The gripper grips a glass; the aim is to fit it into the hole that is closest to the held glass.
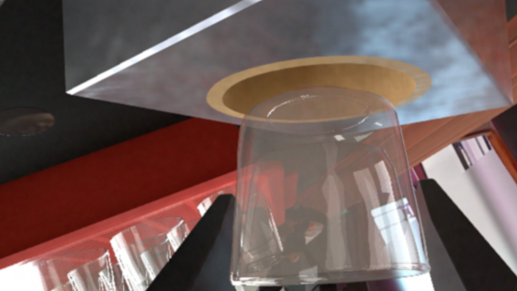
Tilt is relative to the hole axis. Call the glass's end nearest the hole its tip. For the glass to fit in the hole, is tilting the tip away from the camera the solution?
No
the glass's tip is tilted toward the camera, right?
no
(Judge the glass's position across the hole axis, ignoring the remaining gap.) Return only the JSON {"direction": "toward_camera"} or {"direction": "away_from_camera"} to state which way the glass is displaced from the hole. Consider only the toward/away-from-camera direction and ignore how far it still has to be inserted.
{"direction": "away_from_camera"}
